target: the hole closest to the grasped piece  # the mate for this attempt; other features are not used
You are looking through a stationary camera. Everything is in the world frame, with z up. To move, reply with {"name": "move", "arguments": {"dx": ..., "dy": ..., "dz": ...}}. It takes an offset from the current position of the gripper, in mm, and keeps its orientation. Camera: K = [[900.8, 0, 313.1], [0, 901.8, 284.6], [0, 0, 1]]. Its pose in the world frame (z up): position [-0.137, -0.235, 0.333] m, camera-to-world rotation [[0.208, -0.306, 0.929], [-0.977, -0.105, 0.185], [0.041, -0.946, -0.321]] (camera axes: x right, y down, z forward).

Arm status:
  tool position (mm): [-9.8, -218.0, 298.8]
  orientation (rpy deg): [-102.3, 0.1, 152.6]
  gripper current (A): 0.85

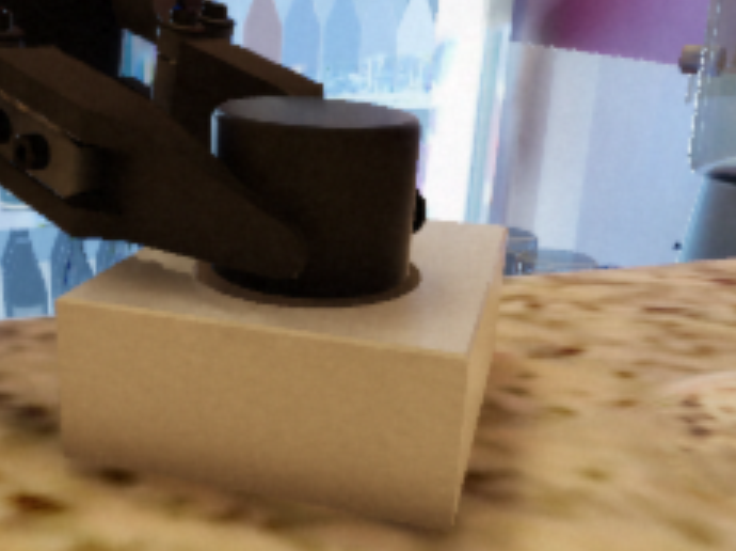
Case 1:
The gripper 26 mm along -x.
{"name": "move", "arguments": {"dx": -26.0, "dy": 0.0, "dz": 0.0}}
